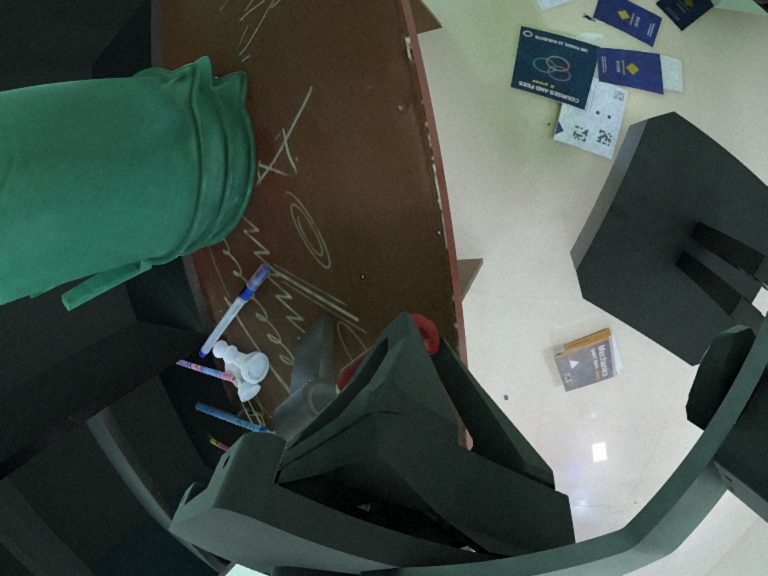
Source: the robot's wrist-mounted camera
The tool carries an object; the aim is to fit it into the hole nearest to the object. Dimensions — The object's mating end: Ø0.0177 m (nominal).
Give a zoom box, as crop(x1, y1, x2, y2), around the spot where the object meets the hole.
crop(290, 350, 390, 450)
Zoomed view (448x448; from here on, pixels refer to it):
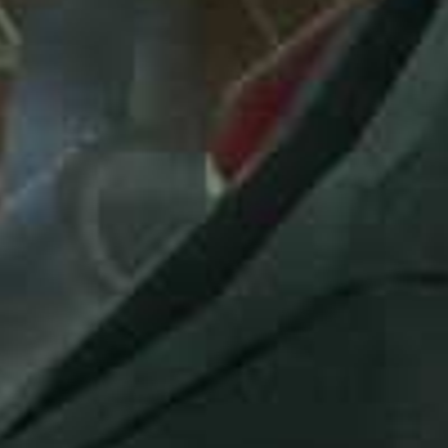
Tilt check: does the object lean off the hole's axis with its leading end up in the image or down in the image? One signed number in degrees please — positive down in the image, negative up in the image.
-1
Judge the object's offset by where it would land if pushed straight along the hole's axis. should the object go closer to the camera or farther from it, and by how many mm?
farther from the camera, 4 mm
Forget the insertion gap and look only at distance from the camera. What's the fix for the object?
Move it away from the camera.
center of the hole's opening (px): (161, 230)
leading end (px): (234, 176)
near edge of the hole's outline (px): (113, 263)
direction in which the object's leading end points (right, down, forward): [-0.60, 0.55, 0.58]
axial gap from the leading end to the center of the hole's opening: 22 mm
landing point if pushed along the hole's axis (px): (141, 241)
